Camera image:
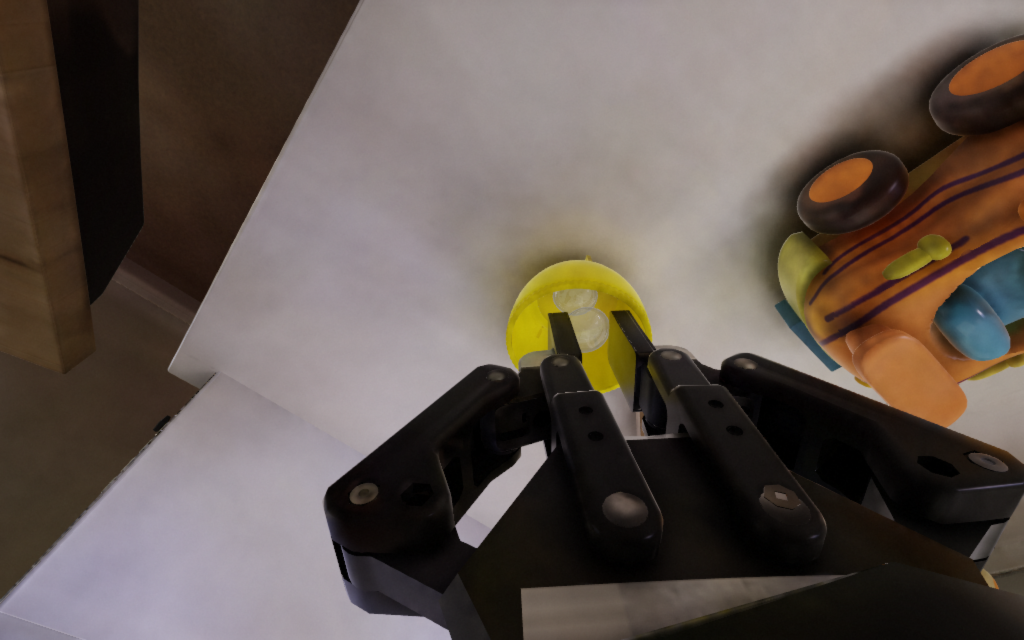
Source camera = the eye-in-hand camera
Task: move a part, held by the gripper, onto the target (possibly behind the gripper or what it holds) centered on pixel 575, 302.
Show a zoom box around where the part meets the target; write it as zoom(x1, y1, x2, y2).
zoom(510, 250, 640, 380)
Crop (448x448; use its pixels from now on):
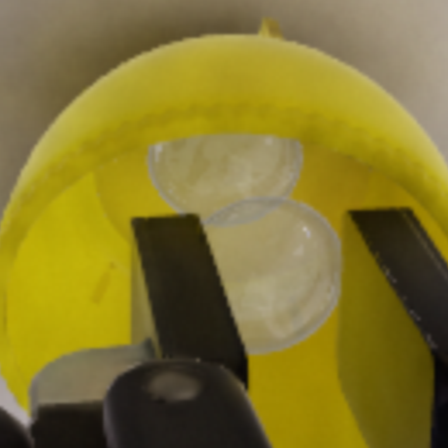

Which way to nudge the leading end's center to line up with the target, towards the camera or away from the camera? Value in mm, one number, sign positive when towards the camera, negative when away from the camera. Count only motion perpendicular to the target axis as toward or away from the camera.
-4

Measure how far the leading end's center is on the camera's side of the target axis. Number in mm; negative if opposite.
4

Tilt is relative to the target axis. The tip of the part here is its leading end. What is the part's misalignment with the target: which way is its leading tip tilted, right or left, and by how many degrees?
Left, 9 degrees

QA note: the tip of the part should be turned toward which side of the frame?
Right
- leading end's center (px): (256,263)
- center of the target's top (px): (224,180)
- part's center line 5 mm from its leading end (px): (263,289)
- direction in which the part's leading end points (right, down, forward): [-0.04, -0.56, 0.83]
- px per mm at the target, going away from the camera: 6.5
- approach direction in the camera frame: [0.11, -0.59, 0.80]
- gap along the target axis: 24 mm
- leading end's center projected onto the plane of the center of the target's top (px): (252,150)
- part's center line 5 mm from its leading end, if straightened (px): (256,290)
